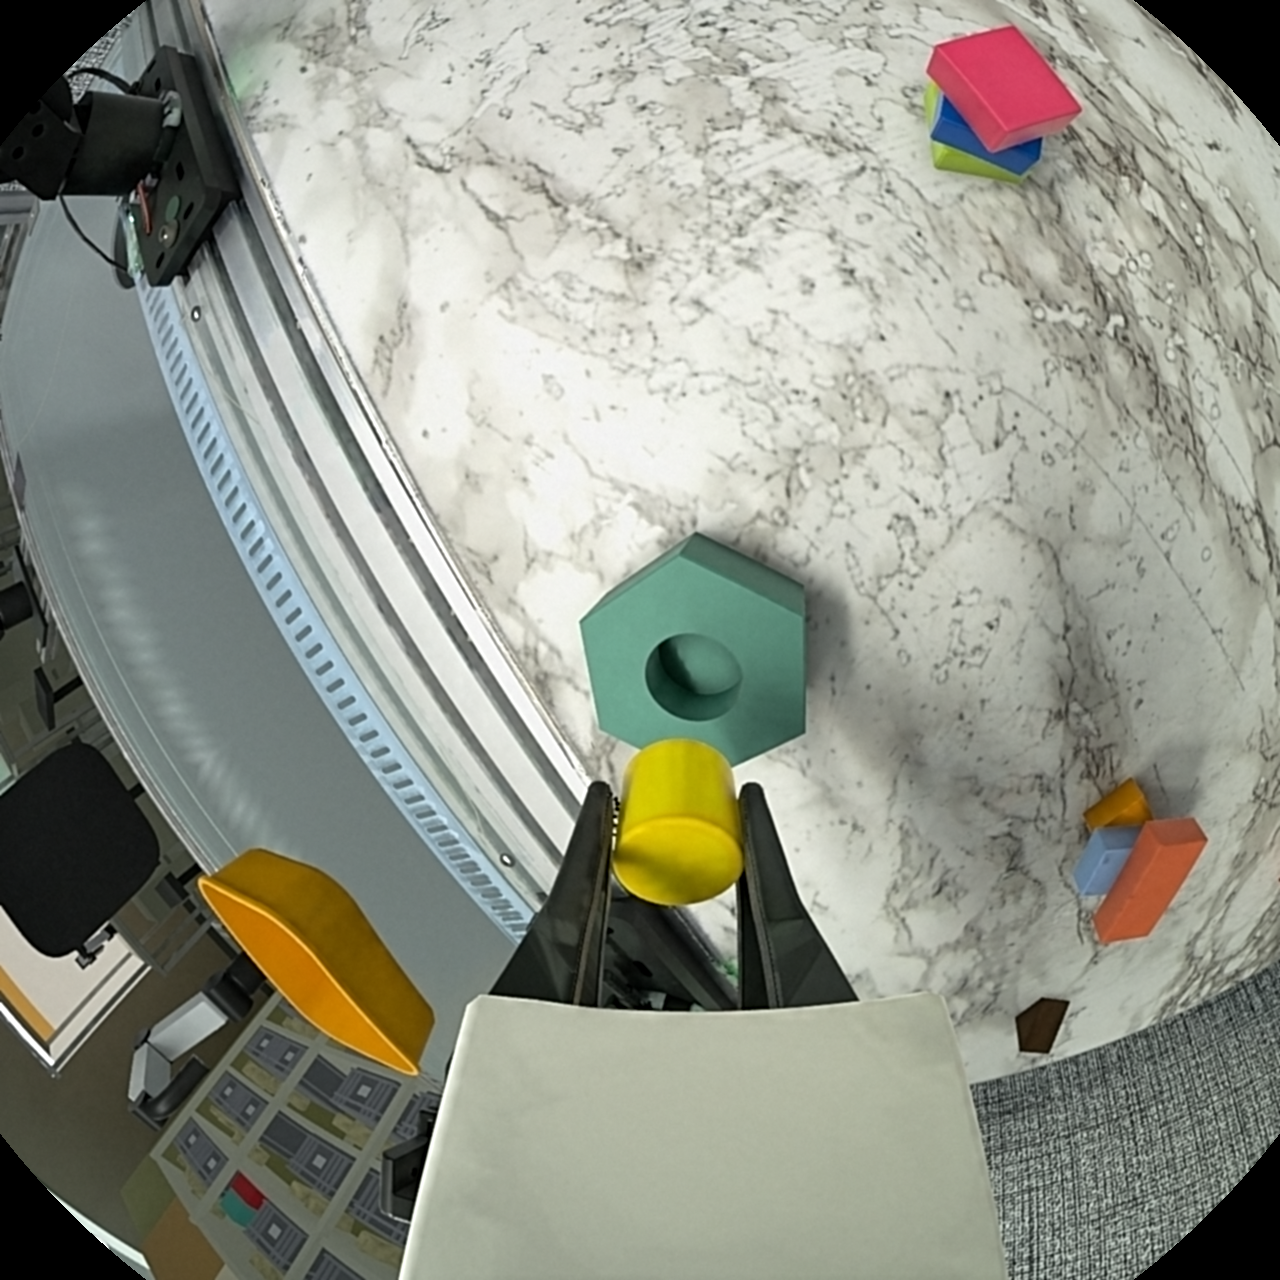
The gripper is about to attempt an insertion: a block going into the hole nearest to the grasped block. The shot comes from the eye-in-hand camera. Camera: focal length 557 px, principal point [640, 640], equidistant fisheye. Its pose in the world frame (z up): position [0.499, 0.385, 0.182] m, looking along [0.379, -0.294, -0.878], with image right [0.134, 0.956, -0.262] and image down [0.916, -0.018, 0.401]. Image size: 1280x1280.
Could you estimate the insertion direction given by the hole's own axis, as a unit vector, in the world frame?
[0.00, 0.00, -1.00]
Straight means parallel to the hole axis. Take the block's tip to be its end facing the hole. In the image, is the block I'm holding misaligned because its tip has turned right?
No
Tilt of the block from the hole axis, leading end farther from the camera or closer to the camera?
farther
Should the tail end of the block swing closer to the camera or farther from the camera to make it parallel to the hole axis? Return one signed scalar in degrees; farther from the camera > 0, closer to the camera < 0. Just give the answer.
4
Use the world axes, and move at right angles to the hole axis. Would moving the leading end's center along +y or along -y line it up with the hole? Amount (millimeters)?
1.9 mm -y
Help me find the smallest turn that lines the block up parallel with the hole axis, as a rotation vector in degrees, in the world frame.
[12, -1, 0]
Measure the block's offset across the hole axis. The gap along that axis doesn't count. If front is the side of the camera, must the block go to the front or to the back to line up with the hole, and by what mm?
To the front, 10.3 mm.
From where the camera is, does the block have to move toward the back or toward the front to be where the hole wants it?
front
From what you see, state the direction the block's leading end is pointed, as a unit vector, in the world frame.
[-0.02, -0.21, -0.98]
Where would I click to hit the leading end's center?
[678, 782]
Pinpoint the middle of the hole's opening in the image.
[693, 679]
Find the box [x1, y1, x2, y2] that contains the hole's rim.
[644, 633, 742, 721]
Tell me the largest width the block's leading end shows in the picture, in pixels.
111
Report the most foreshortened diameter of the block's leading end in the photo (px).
86
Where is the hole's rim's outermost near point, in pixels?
[707, 636]
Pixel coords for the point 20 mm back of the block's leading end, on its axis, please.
[678, 834]
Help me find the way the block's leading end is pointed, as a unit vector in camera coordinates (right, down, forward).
[0.05, -0.41, 0.91]
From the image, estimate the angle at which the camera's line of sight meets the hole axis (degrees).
30
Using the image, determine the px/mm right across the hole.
3.2
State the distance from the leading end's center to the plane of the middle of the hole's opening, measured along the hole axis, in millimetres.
37.5
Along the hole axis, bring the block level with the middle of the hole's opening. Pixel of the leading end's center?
[702, 711]
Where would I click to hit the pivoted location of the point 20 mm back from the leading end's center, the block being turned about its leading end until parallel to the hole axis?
[660, 833]
